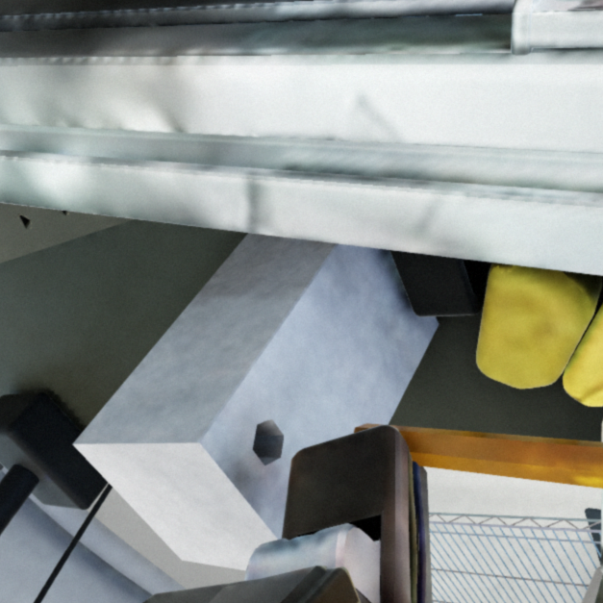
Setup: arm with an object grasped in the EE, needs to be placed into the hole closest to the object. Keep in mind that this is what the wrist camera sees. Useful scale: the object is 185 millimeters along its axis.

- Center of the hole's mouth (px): x=268, y=442
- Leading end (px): x=360, y=440
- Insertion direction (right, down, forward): [-0.74, 0.05, 0.68]
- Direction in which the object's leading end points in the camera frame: [-0.70, -0.04, 0.71]
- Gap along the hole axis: 29.0 mm
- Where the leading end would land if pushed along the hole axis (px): x=254, y=441
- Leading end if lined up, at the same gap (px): x=374, y=441
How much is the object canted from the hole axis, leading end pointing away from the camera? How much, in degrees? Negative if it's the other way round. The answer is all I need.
3
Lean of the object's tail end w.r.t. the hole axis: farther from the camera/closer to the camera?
Closer
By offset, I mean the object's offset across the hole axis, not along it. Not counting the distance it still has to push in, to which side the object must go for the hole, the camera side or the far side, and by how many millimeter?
To the far side, 4.7 mm.
